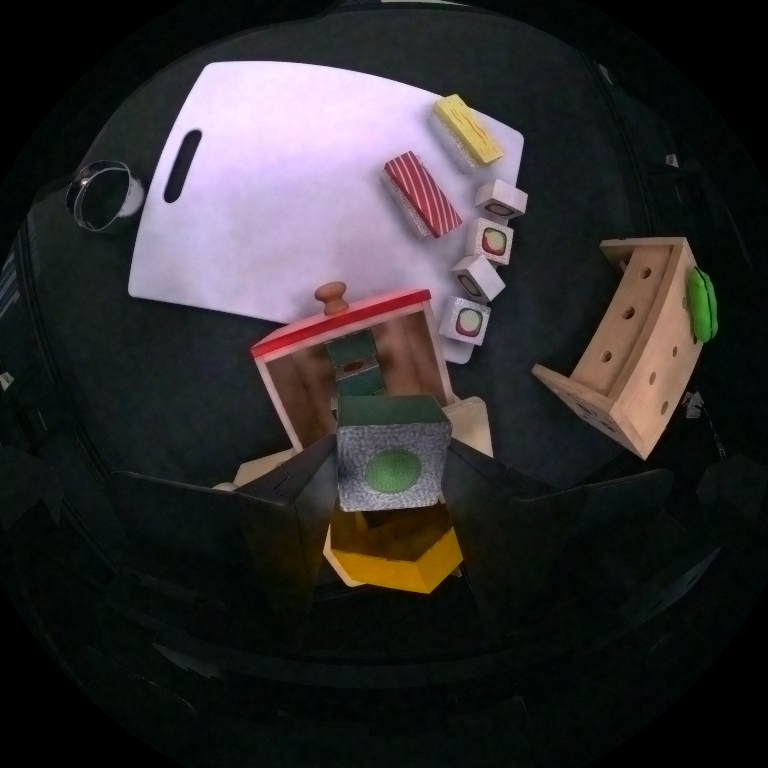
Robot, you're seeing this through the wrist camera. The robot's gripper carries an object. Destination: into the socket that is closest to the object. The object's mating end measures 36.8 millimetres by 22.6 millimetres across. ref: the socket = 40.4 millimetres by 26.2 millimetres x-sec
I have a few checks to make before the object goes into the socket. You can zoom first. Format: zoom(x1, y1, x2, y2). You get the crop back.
zoom(250, 370, 510, 630)
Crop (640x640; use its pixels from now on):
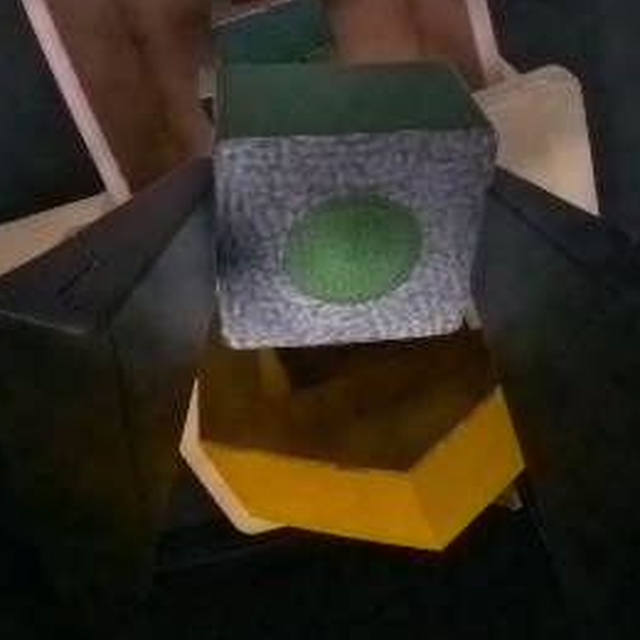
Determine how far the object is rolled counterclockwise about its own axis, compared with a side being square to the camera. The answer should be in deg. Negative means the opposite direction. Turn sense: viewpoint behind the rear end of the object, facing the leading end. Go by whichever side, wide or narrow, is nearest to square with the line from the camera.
+10
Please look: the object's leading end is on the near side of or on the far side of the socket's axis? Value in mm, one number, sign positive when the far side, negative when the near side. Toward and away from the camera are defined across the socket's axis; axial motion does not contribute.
-10.8
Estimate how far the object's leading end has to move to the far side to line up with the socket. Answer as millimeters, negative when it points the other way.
+10.8
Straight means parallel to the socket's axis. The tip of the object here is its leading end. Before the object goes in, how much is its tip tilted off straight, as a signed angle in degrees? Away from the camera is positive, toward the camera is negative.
+5°
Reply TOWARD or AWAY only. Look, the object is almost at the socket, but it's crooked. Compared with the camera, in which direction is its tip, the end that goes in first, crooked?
AWAY
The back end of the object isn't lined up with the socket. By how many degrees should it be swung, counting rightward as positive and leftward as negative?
-18°
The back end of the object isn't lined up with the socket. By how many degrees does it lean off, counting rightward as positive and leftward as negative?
+18°
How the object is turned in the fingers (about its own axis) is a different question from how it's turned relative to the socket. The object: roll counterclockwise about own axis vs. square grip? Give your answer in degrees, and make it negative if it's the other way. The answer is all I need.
+6
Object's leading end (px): (334, 297)
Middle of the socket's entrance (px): (361, 318)
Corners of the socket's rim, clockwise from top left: (254, 306), (444, 243), (485, 326), (263, 399)
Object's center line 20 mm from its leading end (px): (340, 197)
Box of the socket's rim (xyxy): [254, 243, 485, 399]
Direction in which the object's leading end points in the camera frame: [-0.03, 0.93, 0.37]
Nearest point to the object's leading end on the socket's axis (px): (336, 255)
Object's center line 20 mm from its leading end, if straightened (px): (296, 201)
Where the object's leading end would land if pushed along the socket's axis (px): (361, 361)
